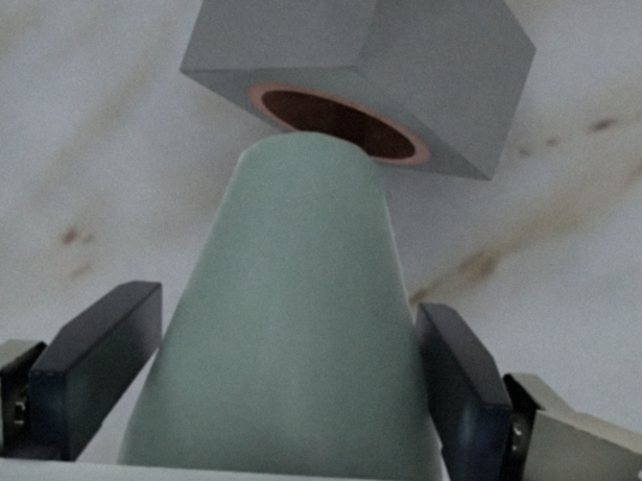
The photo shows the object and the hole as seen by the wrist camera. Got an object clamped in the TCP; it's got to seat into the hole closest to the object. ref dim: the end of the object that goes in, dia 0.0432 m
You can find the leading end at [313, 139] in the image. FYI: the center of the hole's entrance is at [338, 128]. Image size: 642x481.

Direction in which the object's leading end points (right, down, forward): [0.09, -0.99, 0.12]
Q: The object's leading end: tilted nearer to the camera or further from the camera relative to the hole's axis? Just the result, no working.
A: Further
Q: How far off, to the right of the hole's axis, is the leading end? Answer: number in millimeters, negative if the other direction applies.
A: -5.2
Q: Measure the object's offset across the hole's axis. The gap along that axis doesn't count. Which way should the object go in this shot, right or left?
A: It should go right.
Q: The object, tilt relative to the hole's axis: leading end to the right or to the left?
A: Left
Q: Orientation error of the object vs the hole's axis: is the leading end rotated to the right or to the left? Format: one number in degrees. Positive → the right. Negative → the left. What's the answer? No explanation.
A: -13
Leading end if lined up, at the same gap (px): [328, 156]
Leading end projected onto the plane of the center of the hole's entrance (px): [324, 108]
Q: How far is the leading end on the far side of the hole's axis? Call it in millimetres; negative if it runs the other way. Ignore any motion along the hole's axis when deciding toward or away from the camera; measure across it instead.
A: -13.2
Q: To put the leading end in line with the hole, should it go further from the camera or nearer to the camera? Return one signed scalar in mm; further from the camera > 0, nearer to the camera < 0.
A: 13.2
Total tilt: 15°
